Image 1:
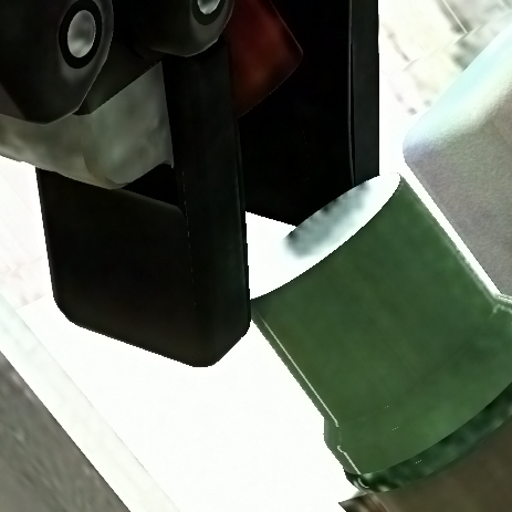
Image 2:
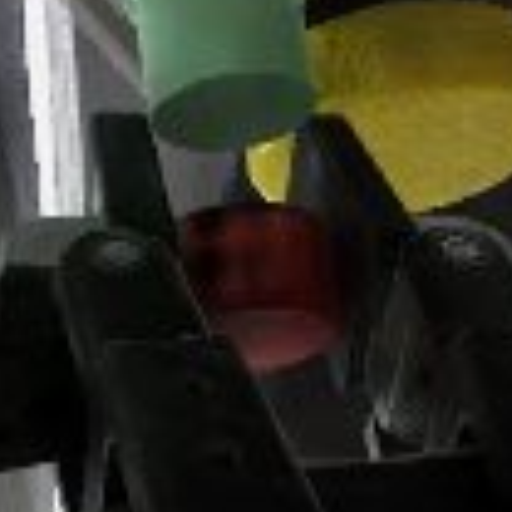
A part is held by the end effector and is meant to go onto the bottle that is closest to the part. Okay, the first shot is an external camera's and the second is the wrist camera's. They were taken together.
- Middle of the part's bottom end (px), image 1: (210, 114)
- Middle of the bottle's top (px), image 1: (317, 235)
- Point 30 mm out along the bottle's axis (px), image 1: (143, 4)
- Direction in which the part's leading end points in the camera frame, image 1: [0.55, 0.78, 0.29]
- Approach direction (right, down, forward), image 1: [0.61, 0.75, 0.25]
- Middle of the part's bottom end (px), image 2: (232, 245)
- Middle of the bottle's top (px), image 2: (234, 115)
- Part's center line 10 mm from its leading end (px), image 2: (241, 319)
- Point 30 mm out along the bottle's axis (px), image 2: (265, 338)
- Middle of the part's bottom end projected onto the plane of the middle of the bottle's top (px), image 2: (217, 128)
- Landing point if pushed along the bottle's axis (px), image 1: (302, 237)

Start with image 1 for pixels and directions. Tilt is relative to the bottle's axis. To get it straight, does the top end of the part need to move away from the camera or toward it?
Away

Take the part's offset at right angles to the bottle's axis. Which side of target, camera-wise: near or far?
Far.

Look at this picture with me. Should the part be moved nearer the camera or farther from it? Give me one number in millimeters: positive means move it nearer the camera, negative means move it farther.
+3.6 mm

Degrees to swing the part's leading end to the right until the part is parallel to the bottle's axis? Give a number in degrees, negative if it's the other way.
4

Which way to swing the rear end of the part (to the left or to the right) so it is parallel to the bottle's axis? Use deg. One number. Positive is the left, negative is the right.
4
